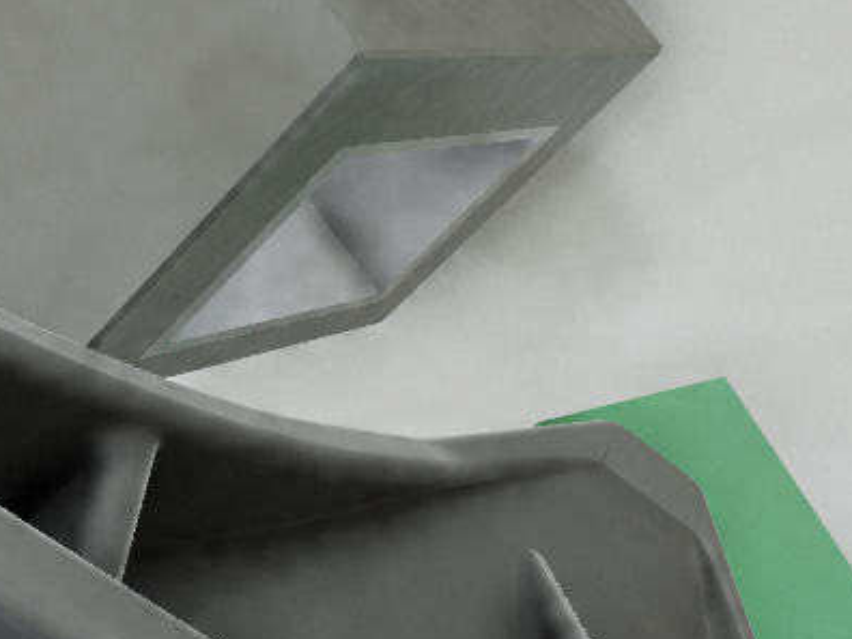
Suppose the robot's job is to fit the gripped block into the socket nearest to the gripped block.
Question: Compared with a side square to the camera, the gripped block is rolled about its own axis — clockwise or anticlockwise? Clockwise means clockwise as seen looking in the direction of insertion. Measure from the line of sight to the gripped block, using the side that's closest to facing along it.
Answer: anticlockwise
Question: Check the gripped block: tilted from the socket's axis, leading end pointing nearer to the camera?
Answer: no
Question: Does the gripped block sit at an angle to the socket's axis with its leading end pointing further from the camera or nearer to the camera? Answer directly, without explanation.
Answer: further
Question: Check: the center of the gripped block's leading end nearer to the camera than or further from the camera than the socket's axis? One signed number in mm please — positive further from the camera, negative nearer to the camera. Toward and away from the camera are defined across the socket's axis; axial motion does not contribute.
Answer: -15
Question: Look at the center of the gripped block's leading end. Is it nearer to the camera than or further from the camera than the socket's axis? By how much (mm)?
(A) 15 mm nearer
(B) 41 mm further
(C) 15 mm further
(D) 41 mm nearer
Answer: A
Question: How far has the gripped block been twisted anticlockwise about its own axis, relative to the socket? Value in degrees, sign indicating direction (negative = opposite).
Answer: 0
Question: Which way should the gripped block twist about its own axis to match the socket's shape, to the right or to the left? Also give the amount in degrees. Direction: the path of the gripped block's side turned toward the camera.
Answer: 0°
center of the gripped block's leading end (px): (544, 469)
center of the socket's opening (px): (364, 234)
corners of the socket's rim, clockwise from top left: (345, 158), (539, 137), (379, 294), (167, 343)
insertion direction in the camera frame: [-0.58, -0.77, 0.24]
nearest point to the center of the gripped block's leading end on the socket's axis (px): (551, 485)
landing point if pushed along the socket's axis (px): (342, 199)
